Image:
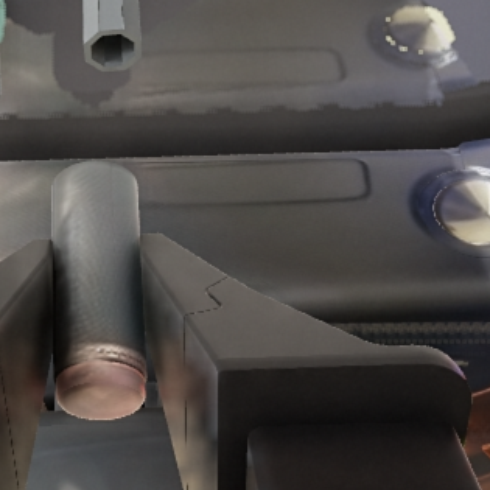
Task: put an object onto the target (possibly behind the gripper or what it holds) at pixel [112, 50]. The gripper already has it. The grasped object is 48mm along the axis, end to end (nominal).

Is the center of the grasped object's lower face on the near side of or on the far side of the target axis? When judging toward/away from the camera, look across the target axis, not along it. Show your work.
Leading end at (94, 188), target at (112, 50)
Gap along the axis ≈ 31.6 mm
Pushed straight on, it lands at (92, 74)
Its miss has a component of 22.5 px to the far side
Scale that way ≈ 3.32 px/mm
Offset = 22.5 / 3.32 = 6.8 mm
Answer: Far side
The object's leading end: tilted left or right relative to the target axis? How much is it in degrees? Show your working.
Leading end at (94, 188)
30 mm back along its center line: (98, 317)
If it were straight, that would be at (97, 318)
The difference has a component of 1.1 px right
At about 5.51 px/mm, that's 1.1 / 5.51 = 0.2 mm
Its tail end leans asin(0.2 / 30) = 0° that way
Answer: 0 degrees
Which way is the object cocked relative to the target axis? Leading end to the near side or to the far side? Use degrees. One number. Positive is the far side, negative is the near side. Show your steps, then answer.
If it were straight, the object would be seen about 52° from end-on
It's seen about 51° from end-on
Its tail end leans 52 - 51 = 1° to the near side, so its leading end points to the far side
Answer: +1
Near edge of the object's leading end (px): (93, 160)
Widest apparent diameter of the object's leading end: 86 px
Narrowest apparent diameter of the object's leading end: 53 px
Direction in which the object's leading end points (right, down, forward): [0.04, -0.81, 0.59]
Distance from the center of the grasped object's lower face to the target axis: 8.2 mm
